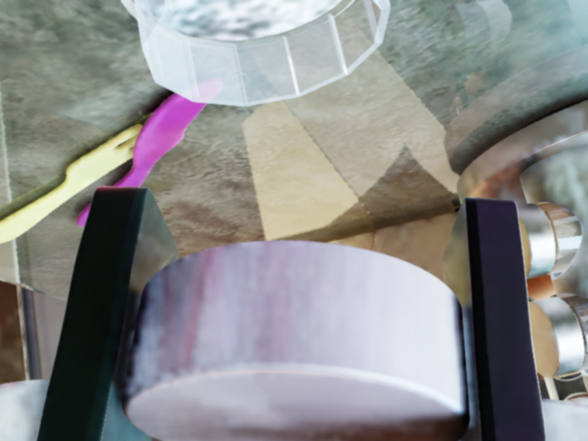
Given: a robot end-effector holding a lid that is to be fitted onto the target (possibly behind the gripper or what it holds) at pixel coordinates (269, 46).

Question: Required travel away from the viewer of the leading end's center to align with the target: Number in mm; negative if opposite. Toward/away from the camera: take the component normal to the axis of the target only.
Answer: -2
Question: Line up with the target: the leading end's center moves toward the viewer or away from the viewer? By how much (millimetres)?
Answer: Toward, 2 mm
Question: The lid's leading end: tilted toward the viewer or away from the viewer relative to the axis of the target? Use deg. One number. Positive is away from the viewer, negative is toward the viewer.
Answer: +16
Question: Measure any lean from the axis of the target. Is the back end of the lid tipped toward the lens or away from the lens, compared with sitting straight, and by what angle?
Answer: Toward the lens, 16°
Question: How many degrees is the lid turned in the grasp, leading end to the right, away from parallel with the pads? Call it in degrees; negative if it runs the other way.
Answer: 0
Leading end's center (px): [301, 318]
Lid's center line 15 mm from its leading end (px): [295, 429]
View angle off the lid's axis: 66°
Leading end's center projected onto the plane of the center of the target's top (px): [246, 56]
